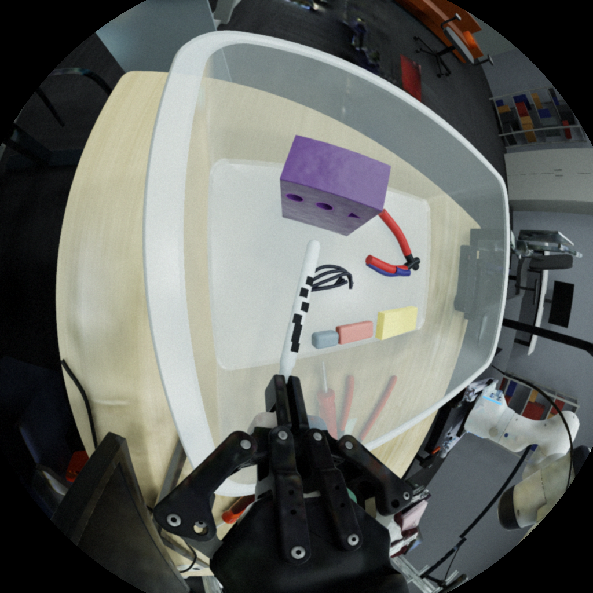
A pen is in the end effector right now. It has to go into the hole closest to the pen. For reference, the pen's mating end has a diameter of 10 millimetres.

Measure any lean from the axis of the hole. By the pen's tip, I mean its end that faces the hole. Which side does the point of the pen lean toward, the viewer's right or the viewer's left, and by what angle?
The viewer's left, 3°
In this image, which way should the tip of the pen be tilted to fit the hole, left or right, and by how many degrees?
Right, 3 degrees
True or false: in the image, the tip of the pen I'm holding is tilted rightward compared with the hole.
False
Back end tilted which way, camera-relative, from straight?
Toward the camera.
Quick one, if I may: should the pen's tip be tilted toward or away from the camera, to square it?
Toward
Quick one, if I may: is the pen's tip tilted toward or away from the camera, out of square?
Away
